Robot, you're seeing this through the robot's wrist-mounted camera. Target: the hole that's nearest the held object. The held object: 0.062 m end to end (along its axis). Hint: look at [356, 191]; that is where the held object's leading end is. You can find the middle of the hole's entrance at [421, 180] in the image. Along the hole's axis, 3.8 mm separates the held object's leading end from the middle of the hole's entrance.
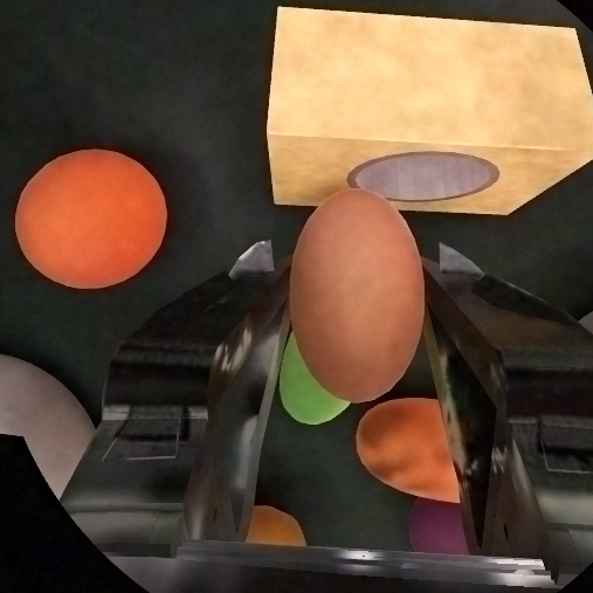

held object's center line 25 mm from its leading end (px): [357, 265]
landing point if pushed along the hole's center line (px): [356, 181]
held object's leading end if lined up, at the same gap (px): [422, 191]
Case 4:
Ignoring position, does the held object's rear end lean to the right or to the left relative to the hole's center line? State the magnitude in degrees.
0.6 degrees right
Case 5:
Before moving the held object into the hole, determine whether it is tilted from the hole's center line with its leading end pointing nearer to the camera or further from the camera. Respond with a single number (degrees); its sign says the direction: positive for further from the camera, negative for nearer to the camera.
6.3
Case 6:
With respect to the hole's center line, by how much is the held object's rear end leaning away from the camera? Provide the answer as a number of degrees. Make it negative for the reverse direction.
-6.3
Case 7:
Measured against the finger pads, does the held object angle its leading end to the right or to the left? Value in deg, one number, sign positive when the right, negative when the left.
-0.5
